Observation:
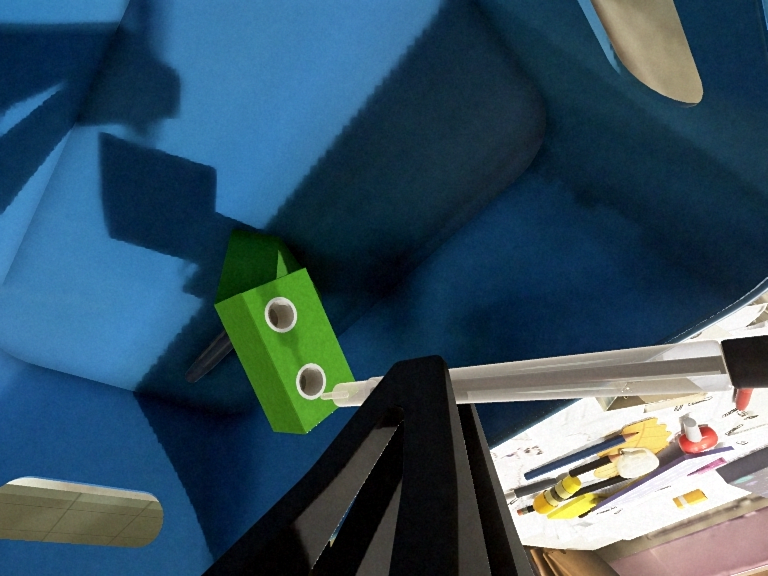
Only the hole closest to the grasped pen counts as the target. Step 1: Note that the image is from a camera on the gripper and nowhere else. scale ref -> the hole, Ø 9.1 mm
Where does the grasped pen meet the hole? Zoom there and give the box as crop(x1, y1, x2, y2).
crop(300, 340, 400, 440)
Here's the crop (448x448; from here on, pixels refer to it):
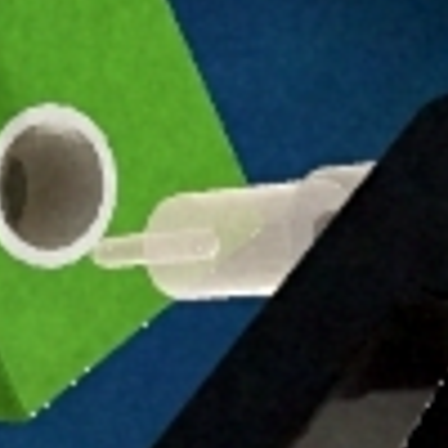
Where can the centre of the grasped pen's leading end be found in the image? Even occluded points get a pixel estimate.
(96, 253)
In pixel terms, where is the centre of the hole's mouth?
(51, 184)
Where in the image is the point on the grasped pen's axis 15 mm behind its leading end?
(246, 241)
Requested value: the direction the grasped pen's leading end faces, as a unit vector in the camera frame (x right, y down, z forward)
[-0.75, 0.23, 0.62]
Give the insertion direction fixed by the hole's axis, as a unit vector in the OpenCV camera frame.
[-0.70, 0.21, 0.68]
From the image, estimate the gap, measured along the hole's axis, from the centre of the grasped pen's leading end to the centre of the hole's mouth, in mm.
2.9 mm
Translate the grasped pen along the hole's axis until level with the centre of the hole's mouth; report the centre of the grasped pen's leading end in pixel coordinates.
(73, 253)
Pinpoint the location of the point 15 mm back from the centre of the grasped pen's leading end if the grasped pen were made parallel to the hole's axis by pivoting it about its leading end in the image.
(233, 248)
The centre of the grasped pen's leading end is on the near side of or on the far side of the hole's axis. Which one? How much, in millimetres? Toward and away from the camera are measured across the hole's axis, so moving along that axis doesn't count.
far side, 1.8 mm
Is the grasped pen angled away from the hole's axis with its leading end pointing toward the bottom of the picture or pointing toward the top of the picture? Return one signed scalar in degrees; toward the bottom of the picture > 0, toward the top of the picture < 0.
2
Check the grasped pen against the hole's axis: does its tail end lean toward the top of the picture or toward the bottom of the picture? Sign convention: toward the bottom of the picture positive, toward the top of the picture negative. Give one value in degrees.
-2
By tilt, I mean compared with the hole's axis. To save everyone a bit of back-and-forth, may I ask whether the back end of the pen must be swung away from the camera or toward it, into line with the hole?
Toward
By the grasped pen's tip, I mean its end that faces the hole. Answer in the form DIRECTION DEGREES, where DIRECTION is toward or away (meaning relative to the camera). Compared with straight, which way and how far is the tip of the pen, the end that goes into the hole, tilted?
toward 4
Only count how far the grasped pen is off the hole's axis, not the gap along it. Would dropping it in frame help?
No
